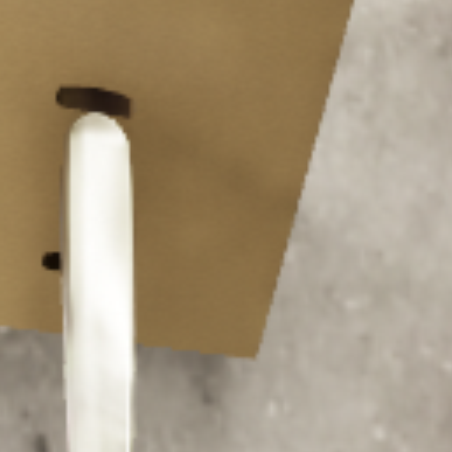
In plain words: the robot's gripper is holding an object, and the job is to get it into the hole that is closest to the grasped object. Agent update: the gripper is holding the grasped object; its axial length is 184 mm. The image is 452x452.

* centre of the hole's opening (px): (96, 100)
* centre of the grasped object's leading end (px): (97, 118)
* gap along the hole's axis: 6 mm
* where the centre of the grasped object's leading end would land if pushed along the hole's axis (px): (97, 92)
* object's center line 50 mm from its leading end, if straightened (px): (92, 346)

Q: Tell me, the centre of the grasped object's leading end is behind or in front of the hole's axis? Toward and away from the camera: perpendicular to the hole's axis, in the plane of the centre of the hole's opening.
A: in front

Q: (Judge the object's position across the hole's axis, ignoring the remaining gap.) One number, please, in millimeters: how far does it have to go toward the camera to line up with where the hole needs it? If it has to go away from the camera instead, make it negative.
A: -2 mm
